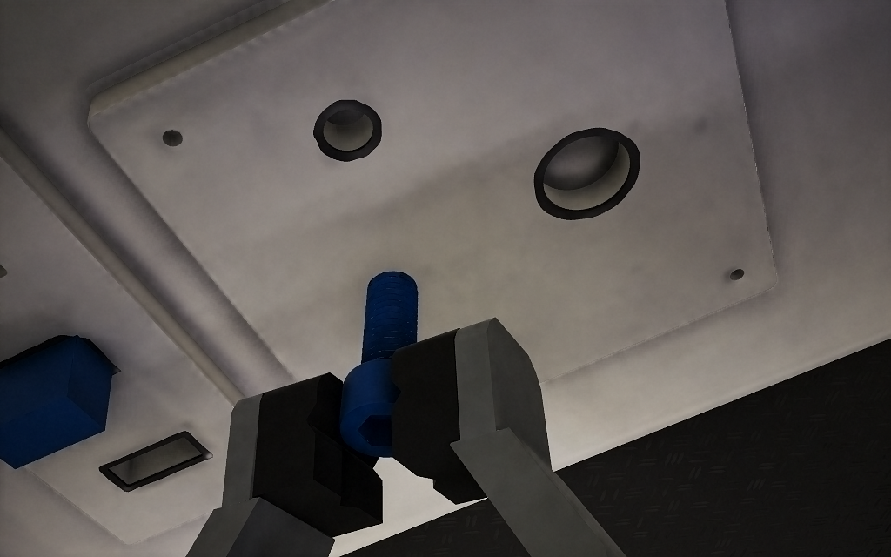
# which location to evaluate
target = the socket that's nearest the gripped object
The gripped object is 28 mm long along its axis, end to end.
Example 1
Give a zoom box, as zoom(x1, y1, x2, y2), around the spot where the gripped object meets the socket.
zoom(130, 10, 590, 470)
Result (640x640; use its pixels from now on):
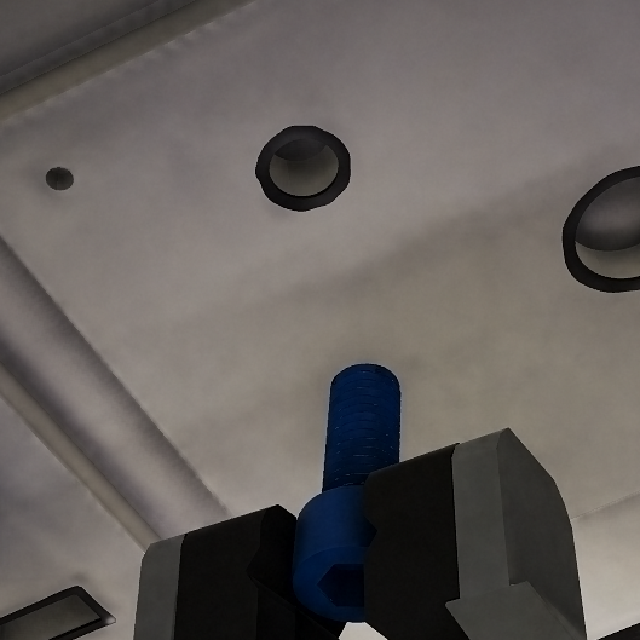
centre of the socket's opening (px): (304, 169)
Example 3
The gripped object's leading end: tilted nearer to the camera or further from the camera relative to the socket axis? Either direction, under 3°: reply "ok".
ok
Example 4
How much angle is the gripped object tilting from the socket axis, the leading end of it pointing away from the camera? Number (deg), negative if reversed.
-1
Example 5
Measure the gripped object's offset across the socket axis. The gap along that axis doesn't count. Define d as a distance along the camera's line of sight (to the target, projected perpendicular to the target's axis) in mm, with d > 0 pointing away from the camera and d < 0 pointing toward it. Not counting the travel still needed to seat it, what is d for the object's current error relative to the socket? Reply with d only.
9
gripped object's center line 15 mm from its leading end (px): (360, 487)
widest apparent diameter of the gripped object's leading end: 71 px
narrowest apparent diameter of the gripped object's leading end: 50 px
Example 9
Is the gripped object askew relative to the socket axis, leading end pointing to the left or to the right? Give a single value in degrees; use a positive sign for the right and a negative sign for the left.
10
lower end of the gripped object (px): (365, 389)
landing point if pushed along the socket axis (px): (330, 220)
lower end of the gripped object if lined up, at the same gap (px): (336, 336)
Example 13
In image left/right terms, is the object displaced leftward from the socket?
No
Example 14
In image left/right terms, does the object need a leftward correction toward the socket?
Yes
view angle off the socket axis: 32°
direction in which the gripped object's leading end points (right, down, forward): [-0.01, -0.69, 0.73]
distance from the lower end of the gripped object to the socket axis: 9 mm
